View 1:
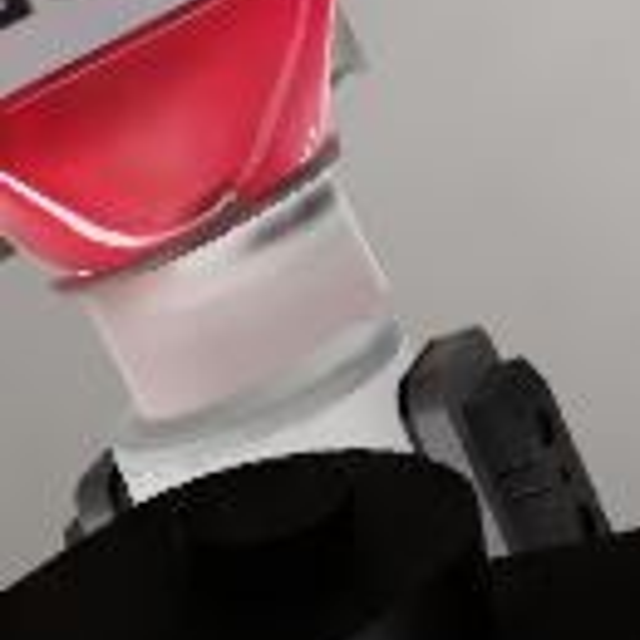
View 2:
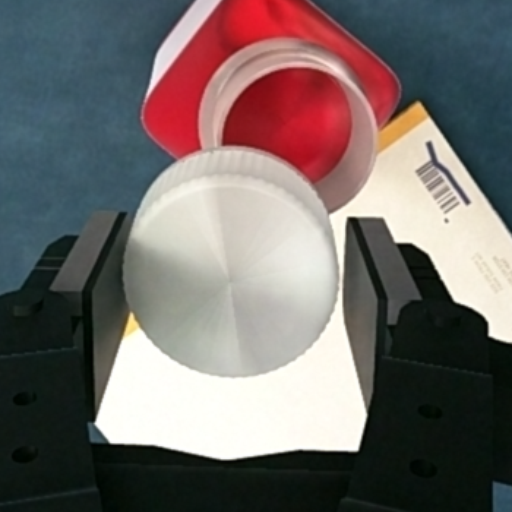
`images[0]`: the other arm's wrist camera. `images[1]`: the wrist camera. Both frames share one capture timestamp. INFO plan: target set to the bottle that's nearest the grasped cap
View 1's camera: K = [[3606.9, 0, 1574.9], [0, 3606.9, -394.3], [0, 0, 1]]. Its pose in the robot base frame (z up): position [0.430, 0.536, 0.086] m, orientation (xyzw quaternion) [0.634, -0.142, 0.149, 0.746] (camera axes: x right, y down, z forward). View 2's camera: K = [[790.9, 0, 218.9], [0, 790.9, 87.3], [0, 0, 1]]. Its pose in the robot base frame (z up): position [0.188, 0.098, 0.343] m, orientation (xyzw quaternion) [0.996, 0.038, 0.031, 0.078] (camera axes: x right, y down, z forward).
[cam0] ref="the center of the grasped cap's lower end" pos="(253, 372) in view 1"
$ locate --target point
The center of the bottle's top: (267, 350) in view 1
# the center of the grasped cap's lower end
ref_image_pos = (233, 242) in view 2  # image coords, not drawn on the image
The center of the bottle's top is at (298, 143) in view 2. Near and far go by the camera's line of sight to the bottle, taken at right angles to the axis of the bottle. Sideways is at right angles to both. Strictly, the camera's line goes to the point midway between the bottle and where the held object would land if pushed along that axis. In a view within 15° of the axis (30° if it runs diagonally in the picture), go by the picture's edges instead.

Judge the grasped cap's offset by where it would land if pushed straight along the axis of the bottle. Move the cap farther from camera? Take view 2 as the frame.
No

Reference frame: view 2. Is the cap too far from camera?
Yes

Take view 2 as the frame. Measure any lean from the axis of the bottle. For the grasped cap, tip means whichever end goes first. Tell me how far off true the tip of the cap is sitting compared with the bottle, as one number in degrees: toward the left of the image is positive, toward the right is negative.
-6°

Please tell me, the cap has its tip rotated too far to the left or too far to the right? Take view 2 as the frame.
Too far to the right.

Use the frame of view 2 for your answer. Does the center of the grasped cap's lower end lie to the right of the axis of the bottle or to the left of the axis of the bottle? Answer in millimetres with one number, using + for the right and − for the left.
-19.9

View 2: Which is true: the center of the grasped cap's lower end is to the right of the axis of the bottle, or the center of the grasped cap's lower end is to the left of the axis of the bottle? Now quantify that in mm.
left, 19.9 mm
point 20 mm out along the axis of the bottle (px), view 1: (334, 478)
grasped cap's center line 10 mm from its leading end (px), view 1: (280, 435)
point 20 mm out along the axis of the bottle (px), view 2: (314, 168)
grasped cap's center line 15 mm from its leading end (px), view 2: (231, 273)
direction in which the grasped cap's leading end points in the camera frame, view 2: [0.04, -0.20, 0.98]
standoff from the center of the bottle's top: 6.2 mm
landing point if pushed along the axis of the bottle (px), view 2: (231, 231)
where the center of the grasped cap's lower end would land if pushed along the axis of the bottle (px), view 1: (233, 334)
